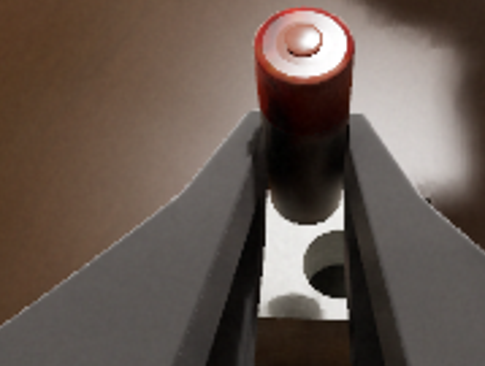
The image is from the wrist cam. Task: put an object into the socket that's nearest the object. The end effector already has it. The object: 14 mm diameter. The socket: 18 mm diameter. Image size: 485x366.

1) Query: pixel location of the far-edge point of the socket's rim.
(342, 229)

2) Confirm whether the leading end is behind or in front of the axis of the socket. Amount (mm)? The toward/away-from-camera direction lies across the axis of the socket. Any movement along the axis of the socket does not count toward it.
2.9 mm behind

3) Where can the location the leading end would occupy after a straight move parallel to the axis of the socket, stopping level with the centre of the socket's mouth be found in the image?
(308, 252)

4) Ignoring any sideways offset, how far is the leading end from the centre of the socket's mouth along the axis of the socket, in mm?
27.9 mm

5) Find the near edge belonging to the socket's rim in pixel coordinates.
(342, 299)

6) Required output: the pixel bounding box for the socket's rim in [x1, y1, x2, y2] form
[302, 229, 381, 299]

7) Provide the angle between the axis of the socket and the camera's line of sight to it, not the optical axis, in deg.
23

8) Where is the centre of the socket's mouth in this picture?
(342, 263)

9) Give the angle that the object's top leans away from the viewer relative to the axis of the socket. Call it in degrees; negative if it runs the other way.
-4

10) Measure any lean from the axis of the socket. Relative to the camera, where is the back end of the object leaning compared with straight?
Toward the camera
